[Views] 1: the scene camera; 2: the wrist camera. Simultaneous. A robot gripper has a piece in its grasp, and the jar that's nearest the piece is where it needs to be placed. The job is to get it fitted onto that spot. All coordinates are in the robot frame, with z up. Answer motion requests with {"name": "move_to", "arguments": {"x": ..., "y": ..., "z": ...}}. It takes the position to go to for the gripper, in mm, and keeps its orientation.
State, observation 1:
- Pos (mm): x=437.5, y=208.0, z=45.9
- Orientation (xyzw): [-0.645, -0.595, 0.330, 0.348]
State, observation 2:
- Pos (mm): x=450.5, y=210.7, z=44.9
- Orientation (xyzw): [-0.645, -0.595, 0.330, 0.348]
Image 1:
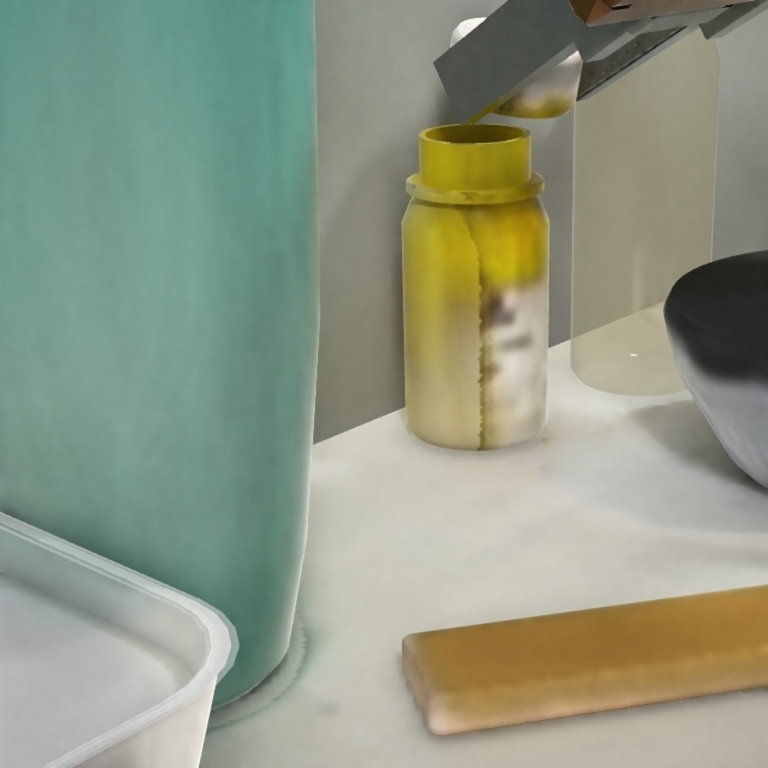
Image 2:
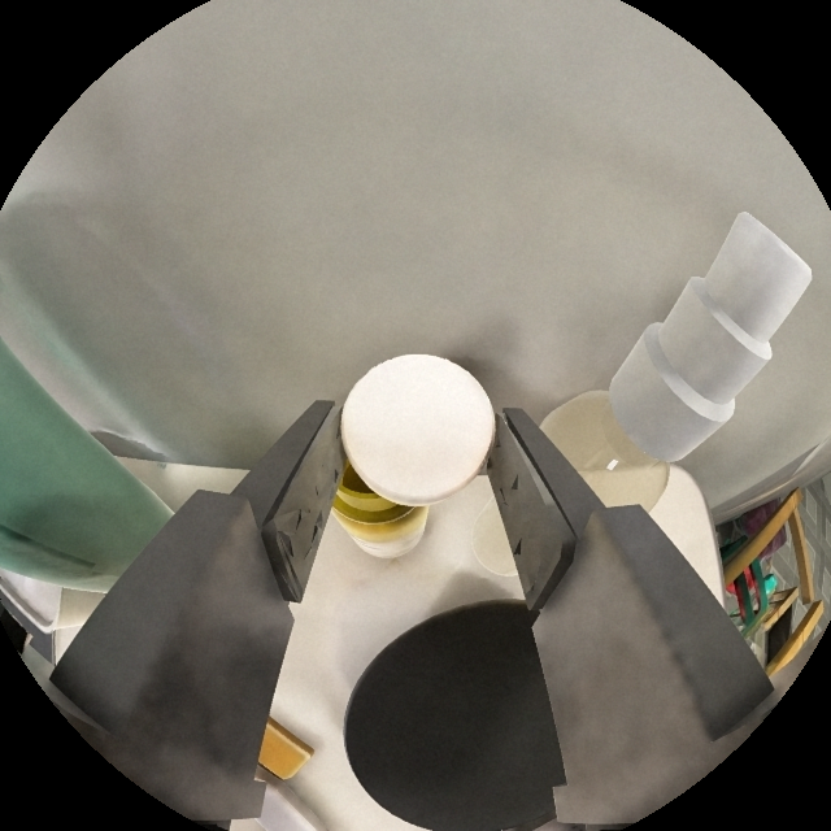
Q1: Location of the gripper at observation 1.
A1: x=437.5, y=208.0, z=45.9
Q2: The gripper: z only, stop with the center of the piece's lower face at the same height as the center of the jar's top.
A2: {"name": "move_to", "arguments": {"x": 450.5, "y": 210.7, "z": 37.6}}
